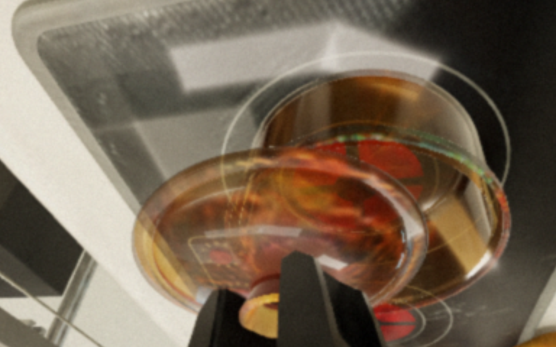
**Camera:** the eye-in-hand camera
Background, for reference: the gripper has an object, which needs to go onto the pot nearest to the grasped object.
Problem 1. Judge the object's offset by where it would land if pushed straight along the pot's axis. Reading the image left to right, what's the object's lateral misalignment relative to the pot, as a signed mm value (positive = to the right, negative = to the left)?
-23.8 mm
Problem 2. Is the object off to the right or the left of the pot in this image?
The left
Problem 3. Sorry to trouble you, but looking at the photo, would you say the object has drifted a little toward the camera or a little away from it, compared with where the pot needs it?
toward
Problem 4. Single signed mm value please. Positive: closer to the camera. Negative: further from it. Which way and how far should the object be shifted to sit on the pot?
-9.1
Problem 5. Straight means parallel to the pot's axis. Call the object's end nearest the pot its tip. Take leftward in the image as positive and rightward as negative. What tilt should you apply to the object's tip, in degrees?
-7°
